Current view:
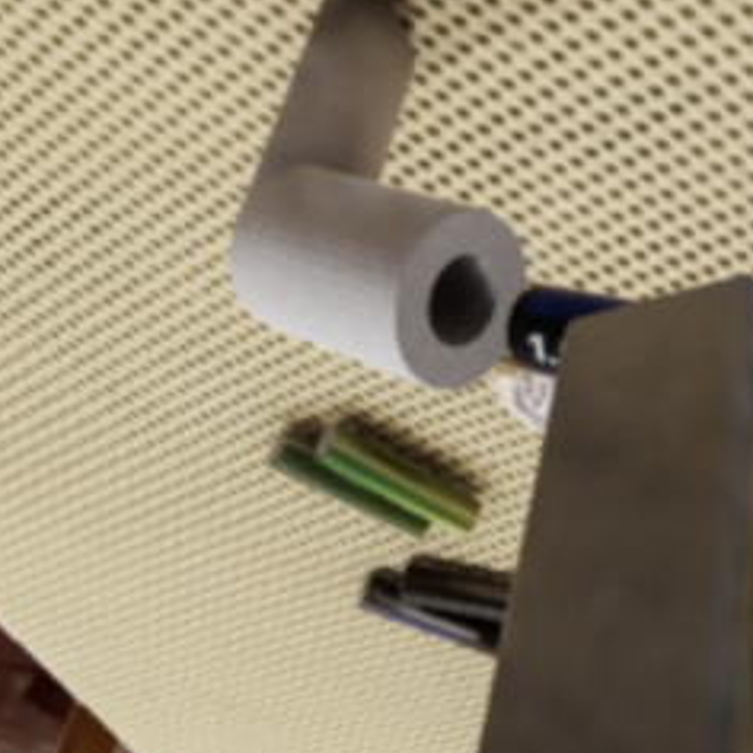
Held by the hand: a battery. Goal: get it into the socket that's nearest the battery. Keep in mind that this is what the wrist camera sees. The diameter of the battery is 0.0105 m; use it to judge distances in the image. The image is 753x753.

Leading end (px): [533, 327]
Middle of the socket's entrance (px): [463, 300]
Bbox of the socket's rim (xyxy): [428, 253, 497, 347]
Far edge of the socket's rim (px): [494, 310]
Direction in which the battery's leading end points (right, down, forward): [-0.70, -0.06, 0.71]
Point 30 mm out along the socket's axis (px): [640, 356]

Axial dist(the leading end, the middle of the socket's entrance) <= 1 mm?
No
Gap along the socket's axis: 20 mm
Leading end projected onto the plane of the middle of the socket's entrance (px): [417, 289]

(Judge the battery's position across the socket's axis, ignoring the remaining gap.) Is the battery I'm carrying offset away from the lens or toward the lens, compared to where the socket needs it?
It's offset toward the lens.
